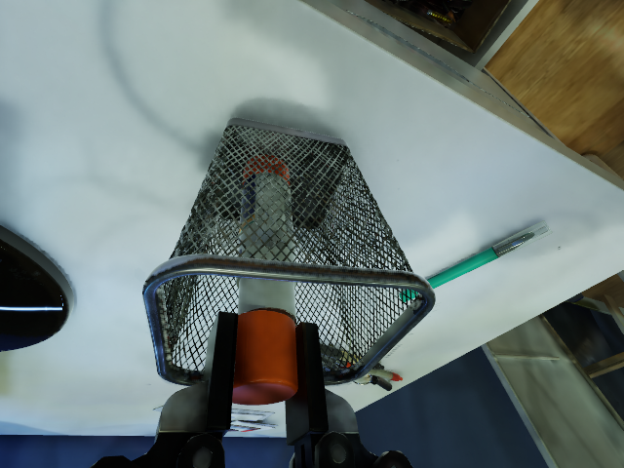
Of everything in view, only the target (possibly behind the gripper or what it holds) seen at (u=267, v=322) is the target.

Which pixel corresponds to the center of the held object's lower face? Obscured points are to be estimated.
[260, 327]
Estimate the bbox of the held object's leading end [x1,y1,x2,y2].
[225, 310, 295, 342]
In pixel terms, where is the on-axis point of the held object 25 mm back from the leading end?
[259, 394]
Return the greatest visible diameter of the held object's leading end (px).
70 px
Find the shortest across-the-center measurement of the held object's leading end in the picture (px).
32 px
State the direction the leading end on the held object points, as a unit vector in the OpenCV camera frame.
[-0.08, -0.74, 0.66]
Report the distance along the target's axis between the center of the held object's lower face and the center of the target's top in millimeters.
3 mm
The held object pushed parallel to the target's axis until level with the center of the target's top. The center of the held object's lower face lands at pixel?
[260, 320]
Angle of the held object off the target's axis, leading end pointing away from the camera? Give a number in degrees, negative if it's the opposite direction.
0
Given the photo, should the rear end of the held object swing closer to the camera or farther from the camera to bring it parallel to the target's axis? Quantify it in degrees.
0°
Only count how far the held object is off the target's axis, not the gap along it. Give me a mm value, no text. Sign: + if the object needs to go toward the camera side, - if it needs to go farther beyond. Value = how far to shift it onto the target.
-2
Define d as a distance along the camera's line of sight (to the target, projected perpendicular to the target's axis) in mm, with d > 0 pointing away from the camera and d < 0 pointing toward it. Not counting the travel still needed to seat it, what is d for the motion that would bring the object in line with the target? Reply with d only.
2
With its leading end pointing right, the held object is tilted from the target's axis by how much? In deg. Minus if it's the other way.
1
